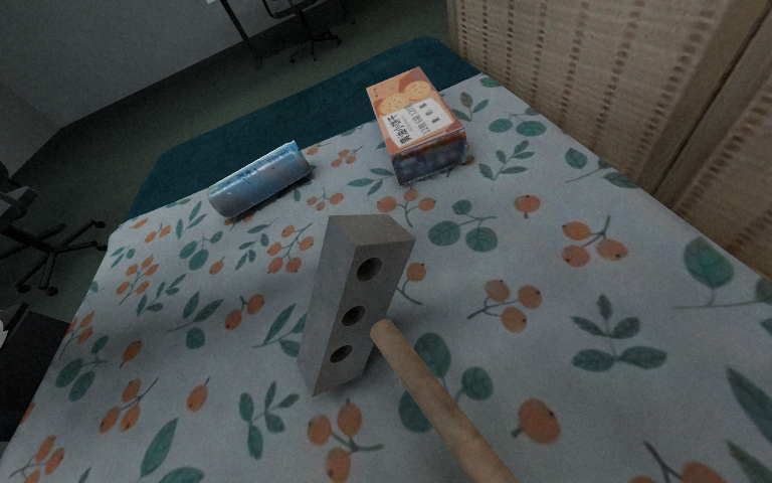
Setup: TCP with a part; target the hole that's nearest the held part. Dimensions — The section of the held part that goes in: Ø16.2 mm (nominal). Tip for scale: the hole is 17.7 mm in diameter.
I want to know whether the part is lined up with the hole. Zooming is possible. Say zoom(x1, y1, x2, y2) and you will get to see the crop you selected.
zoom(300, 250, 450, 400)
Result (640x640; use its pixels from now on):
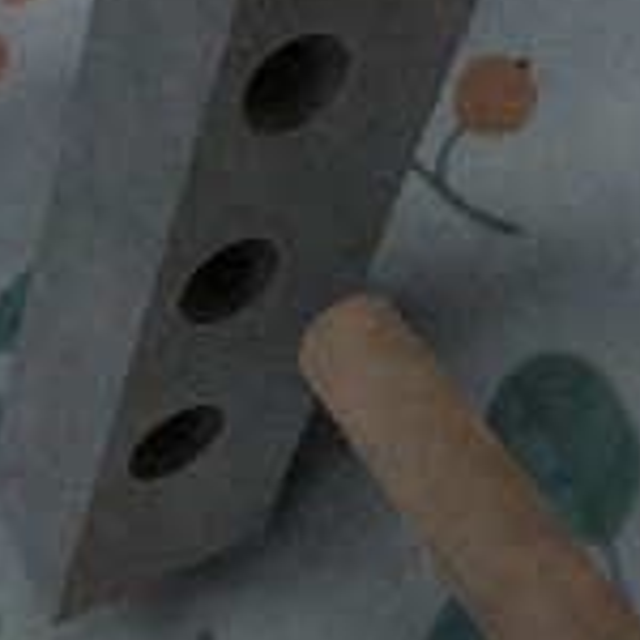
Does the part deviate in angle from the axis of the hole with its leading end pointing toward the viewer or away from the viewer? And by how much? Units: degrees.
Away, 1 deg
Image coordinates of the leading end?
(333, 320)
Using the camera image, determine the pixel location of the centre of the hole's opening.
(230, 281)
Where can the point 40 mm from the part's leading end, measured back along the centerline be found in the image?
(500, 544)
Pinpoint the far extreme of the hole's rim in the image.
(248, 304)
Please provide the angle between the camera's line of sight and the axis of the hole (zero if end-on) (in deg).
58 deg
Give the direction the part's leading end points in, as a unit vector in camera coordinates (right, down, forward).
[-0.56, -0.53, 0.64]
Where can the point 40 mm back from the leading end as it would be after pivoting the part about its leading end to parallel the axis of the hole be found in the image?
(500, 547)
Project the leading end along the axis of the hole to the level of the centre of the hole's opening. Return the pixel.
(283, 252)
